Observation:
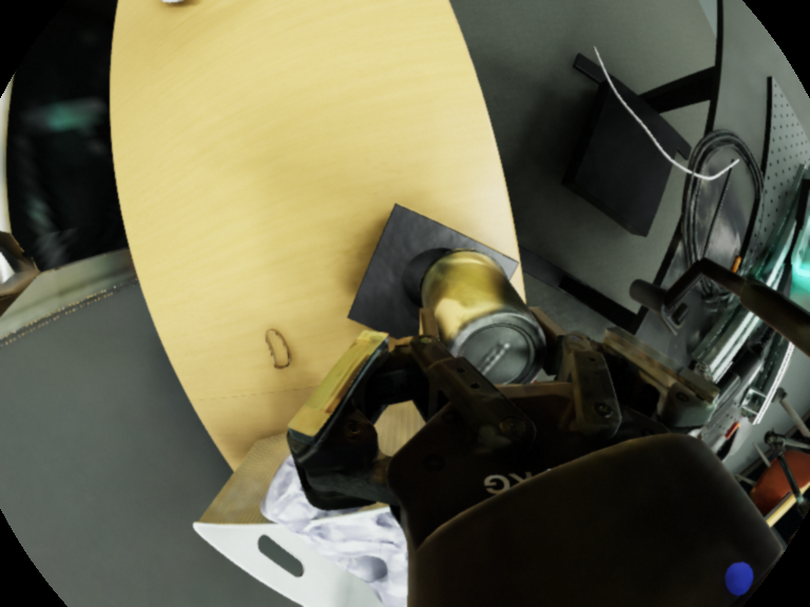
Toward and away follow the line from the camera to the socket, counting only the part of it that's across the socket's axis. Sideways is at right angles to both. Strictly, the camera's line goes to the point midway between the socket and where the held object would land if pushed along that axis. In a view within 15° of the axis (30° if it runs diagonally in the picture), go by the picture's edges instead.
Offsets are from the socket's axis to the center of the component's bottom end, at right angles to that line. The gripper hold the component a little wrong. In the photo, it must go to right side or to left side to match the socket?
Left side
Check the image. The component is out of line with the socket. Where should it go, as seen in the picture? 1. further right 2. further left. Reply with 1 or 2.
2
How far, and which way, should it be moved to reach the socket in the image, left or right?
15.2 mm left
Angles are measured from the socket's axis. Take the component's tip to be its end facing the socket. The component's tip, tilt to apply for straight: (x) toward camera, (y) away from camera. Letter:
y
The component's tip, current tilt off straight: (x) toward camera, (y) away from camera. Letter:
x
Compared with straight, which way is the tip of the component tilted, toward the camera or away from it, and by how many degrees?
Toward the camera, 3°
